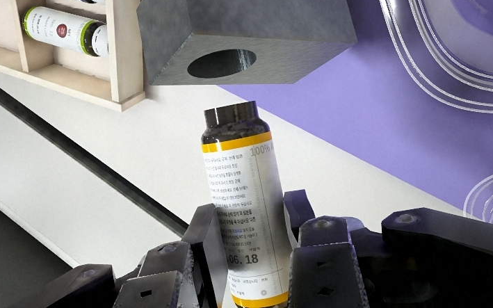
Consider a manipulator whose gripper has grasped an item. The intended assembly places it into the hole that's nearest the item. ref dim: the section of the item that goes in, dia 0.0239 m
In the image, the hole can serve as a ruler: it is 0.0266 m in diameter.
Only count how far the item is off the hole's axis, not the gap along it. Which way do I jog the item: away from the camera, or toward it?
away

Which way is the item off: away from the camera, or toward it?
toward

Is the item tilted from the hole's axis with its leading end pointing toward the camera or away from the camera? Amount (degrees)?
toward, 14.8 degrees

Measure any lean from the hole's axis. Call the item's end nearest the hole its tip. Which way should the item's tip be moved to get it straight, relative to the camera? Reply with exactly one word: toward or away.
away

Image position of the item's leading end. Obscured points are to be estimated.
(229,105)

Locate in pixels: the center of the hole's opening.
(222,64)

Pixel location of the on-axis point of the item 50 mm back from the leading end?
(257,247)

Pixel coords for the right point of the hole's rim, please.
(256,57)

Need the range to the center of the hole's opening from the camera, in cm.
16.6 cm

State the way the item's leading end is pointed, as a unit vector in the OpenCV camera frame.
[-0.19, -0.98, -0.07]

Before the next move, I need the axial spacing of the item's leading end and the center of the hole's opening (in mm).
20 mm

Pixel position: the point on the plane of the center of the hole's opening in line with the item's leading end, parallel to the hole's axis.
(218,51)

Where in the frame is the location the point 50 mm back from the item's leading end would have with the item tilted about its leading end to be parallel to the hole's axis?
(261,254)
